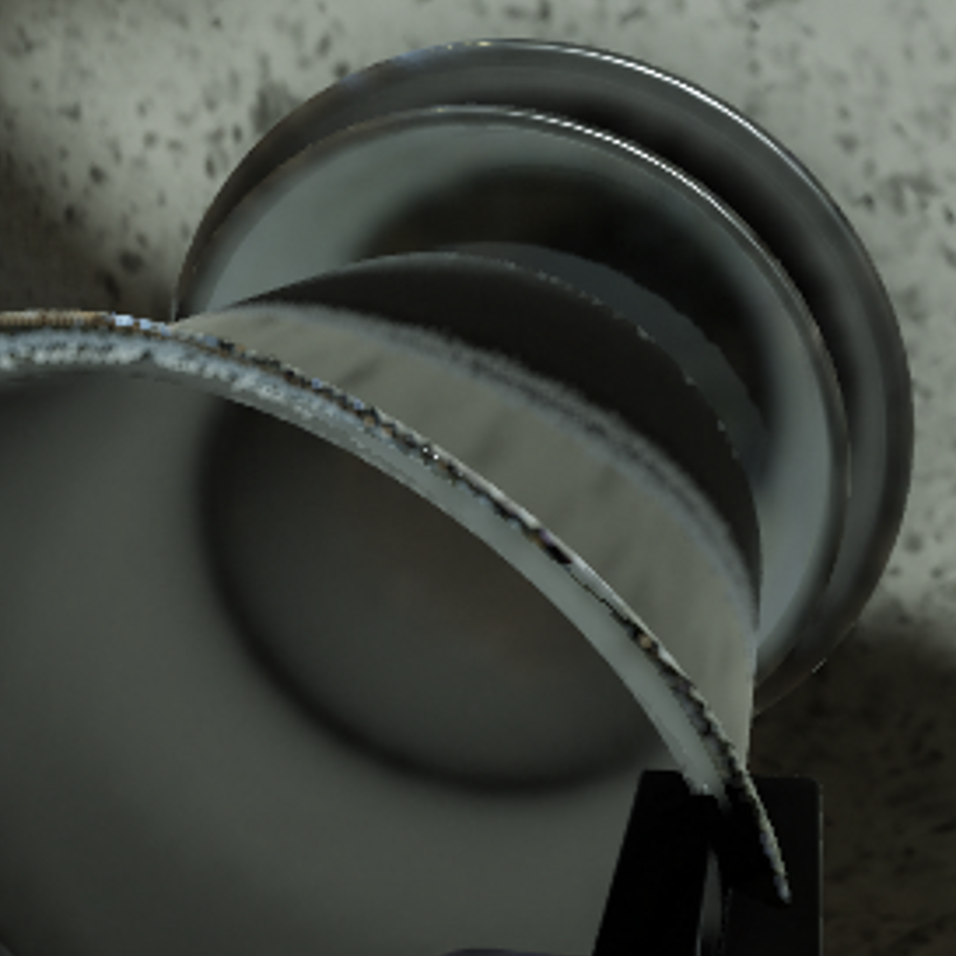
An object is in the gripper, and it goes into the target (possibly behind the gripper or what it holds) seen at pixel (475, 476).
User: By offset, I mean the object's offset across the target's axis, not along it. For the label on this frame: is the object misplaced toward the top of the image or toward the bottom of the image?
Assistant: Bottom
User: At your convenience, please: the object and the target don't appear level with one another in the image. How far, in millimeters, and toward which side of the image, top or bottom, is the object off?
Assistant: Toward the bottom, 9 mm
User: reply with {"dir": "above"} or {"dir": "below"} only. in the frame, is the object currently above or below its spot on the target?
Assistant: {"dir": "below"}
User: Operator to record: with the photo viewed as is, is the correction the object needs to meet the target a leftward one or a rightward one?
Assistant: Rightward
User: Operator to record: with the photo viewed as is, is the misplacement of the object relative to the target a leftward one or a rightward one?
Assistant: Leftward
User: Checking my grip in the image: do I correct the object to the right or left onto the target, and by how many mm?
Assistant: Right, 1 mm
